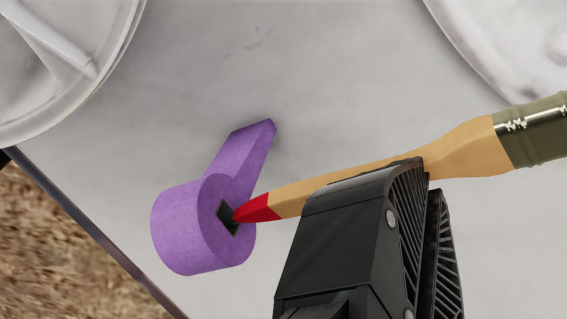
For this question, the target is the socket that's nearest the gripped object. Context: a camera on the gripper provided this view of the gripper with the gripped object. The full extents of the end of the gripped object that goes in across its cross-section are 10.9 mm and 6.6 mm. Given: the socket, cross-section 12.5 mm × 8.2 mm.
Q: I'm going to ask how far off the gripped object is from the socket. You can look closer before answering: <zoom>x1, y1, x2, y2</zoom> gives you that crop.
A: <zoom>180, 150, 310, 280</zoom>
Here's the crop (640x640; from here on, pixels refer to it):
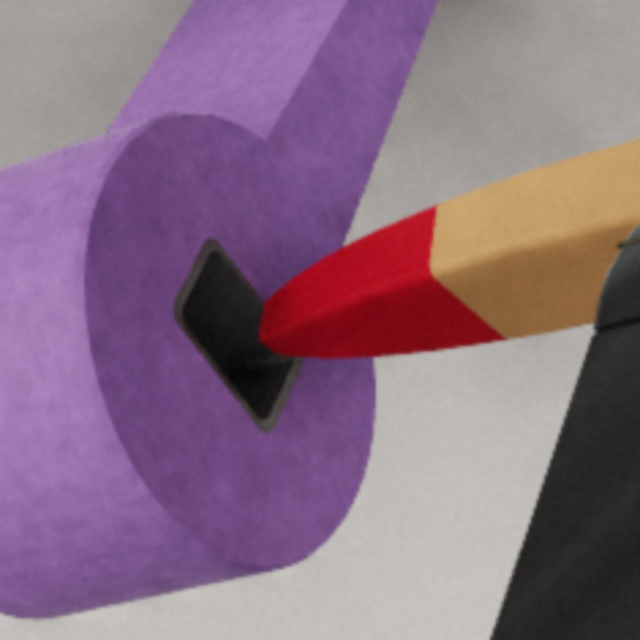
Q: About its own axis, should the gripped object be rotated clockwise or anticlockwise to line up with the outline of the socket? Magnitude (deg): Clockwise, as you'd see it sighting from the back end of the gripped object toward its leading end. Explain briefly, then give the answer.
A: Across its leading end, its midline runs from (268, 351) to (276, 304)
Matched to the socket, that would run from (263, 346) to (281, 309)
So it's rolled about 17° anticlockwise
Answer: 17 deg clockwise
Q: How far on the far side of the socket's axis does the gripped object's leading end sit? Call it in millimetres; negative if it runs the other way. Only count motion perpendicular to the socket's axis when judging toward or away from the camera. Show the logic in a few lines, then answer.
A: Leading end at (272, 327), socket at (239, 335)
Gap along the axis ≈ 0.2 mm
Pushed straight in, it lands at (269, 328)
Its miss has a component of 31.4 px further from the camera
Scale that way ≈ 7.43 px/mm
Offset = 31.4 / 7.43 = 4.2 mm
Answer: 4.2
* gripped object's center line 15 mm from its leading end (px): (423, 286)
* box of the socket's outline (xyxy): [178, 245, 297, 426]
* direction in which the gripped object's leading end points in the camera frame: [-0.83, 0.27, 0.49]
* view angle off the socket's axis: 53 deg
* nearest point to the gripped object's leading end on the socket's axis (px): (241, 335)
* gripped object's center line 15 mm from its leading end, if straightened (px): (423, 286)
